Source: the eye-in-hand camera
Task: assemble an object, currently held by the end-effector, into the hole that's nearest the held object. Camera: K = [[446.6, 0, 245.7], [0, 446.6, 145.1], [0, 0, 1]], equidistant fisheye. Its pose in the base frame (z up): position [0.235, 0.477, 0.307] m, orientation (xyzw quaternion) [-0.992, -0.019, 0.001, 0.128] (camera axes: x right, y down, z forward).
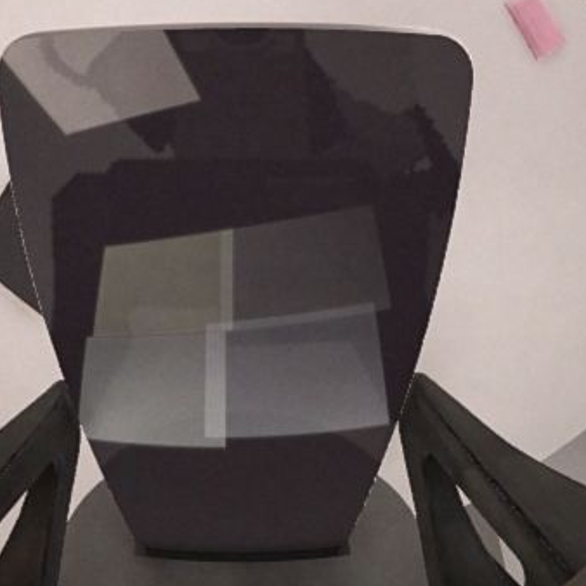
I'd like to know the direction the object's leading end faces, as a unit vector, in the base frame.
[0.04, -0.84, -0.54]
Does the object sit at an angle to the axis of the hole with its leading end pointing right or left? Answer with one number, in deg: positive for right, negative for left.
0.0
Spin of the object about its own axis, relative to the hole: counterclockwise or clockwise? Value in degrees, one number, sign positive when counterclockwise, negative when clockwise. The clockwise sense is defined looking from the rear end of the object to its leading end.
+0.2
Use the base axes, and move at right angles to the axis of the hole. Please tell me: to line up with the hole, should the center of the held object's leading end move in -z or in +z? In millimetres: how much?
+z, 1.8 mm
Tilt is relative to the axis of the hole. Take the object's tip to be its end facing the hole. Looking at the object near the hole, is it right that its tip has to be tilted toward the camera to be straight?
Yes
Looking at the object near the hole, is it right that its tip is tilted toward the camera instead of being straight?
No
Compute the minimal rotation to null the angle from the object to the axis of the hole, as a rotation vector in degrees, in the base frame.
[-10, -1, 0]
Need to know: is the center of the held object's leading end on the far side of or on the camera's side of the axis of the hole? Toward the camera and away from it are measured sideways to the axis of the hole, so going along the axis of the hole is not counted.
far side
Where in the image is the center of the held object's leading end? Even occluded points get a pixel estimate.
[241, 542]
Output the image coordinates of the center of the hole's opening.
[242, 550]
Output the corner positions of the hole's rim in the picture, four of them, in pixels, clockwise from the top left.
[137, 533], [346, 532], [351, 555], [132, 555]
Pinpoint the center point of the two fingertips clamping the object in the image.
[239, 404]
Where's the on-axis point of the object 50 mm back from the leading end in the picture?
[239, 483]
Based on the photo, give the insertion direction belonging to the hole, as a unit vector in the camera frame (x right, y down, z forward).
[0.01, 0.99, 0.14]
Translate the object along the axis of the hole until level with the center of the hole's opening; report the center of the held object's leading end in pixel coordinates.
[241, 546]
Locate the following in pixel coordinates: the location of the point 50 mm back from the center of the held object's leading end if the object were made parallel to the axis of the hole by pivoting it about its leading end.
[239, 460]
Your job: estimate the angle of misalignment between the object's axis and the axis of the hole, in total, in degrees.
10.0°
